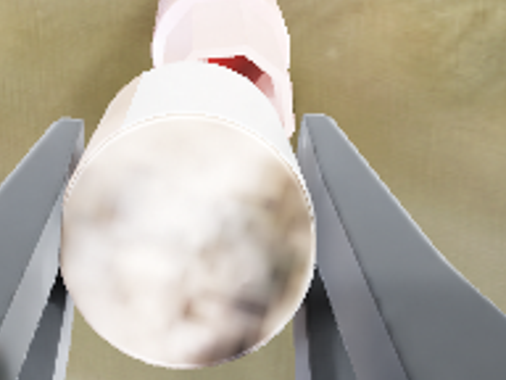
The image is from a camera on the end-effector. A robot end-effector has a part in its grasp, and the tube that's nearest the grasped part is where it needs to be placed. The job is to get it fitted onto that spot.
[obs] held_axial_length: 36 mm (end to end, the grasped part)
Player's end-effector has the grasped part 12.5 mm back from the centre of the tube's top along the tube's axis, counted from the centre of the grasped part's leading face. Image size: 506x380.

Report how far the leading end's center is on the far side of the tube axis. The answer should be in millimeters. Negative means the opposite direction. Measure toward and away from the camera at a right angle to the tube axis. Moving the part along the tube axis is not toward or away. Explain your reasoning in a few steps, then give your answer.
Leading end at (190, 155), tube at (227, 110)
Gap along the axis ≈ 12.5 mm
Pushed straight on, it lands at (191, 124)
Its miss has a component of 12.1 px to the far side
Scale that way ≈ 6.48 px/mm
Offset = 12.1 / 6.48 = 1.9 mm
So: 1.9

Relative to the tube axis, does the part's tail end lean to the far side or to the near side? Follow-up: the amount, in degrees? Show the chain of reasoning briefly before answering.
If it were straight, the part would be seen about 21° from end-on
It's seen about 14° from end-on
Its tail end leans 21 - 14 = 7° to the near side, so its leading end points to the far side
So: 7° to the near side

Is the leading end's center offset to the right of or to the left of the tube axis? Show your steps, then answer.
Leading end at (190, 155), tube at (227, 110)
Gap along the axis ≈ 12.5 mm
Pushed straight on, it lands at (191, 124)
Its miss has a component of 36.4 px left
Scale that way ≈ 6.76 px/mm
Offset = 36.4 / 6.76 = 5.4 mm
So: Left

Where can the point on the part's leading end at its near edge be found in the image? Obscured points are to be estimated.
(186, 60)

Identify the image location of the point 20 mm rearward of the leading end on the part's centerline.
(188, 197)

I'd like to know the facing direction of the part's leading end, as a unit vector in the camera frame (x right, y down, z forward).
[0.03, -0.03, 1.00]

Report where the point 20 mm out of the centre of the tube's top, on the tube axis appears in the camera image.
(232, 162)
